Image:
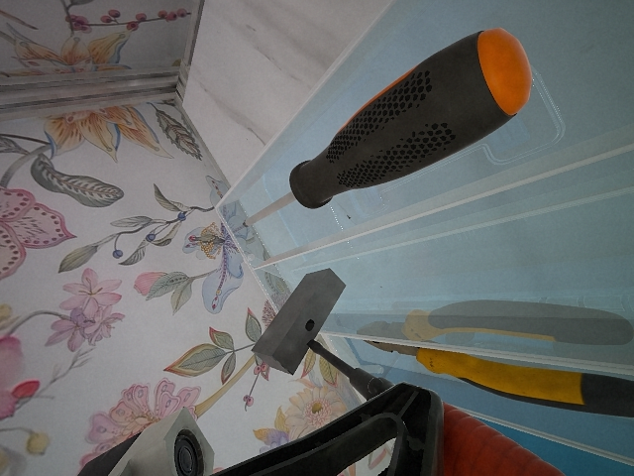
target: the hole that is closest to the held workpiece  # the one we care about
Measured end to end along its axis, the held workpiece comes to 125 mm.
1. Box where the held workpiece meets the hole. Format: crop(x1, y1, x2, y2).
crop(270, 280, 370, 380)
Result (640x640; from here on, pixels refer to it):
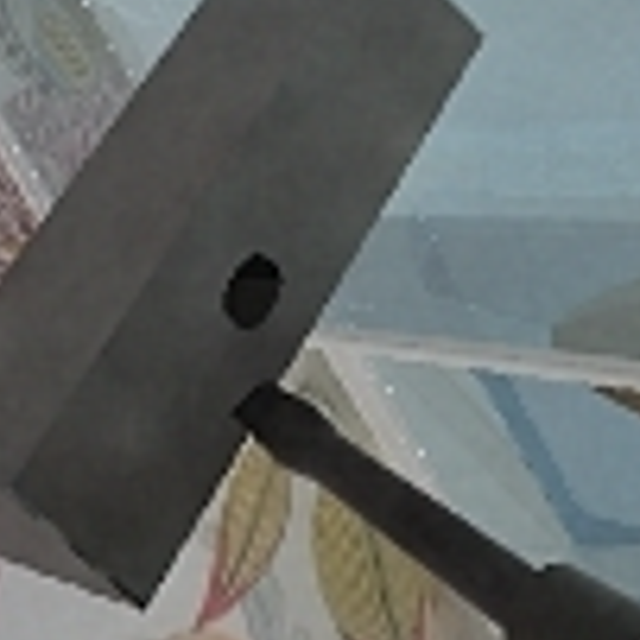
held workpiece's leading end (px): [247, 398]
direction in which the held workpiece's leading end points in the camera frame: [-0.43, 0.06, 0.90]
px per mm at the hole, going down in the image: 11.2
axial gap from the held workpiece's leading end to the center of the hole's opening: 2.1 mm
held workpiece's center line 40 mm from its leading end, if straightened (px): [540, 441]
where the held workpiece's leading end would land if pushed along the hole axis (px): [235, 396]
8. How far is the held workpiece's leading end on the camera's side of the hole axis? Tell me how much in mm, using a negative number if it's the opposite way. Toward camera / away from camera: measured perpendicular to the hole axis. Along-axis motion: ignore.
0.8
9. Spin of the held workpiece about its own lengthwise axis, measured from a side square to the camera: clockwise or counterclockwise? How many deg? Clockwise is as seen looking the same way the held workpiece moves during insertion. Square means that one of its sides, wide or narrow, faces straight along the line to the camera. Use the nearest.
Can't tell exactly from this view: probably between 40° clockwise and 11° clockwise. I'd look again from closer, or from another side.
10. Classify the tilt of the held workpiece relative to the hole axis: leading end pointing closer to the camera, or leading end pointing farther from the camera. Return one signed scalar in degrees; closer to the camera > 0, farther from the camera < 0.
-6
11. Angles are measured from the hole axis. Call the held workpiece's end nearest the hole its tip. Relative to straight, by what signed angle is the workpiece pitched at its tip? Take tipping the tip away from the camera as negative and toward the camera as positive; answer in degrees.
-6°
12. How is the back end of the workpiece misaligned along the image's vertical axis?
Tilted down
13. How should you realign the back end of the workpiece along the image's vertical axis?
Tilt it up
